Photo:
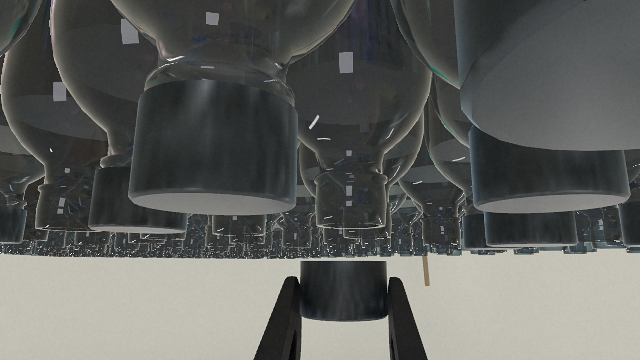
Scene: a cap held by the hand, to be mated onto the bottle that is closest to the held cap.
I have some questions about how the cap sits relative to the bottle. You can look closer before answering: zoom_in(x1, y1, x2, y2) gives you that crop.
zoom_in(260, 180, 420, 340)
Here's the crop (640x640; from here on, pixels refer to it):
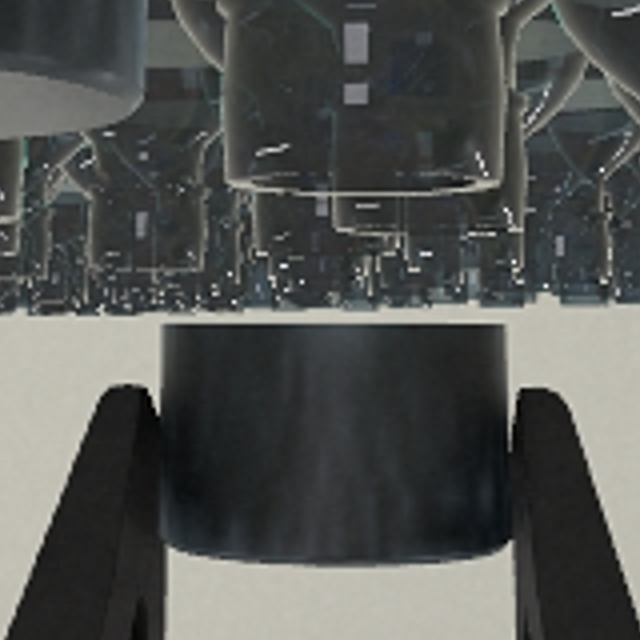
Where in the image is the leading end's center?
(332, 324)
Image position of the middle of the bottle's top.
(363, 183)
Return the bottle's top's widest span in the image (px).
278
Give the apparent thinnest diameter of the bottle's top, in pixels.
26
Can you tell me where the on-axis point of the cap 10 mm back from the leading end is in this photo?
(333, 451)
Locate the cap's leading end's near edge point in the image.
(330, 322)
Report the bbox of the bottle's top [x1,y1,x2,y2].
[224, 170, 502, 195]
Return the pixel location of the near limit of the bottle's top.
(364, 170)
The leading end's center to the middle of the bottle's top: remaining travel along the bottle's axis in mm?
12.3 mm
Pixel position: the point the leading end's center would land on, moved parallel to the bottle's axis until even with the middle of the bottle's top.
(332, 173)
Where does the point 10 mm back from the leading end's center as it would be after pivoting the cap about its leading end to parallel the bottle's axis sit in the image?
(333, 451)
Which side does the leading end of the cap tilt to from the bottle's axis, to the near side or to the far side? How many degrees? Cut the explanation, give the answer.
0°
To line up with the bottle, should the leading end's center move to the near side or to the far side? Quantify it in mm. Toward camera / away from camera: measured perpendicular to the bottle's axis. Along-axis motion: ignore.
Unclear from this view: somewhere between 1.0 mm to the far side and 18.0 mm to the far side. I'd look again from closer, or from another side.
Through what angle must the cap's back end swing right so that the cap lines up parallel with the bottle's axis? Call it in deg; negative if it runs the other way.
0
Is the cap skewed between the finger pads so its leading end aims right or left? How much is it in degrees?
0°
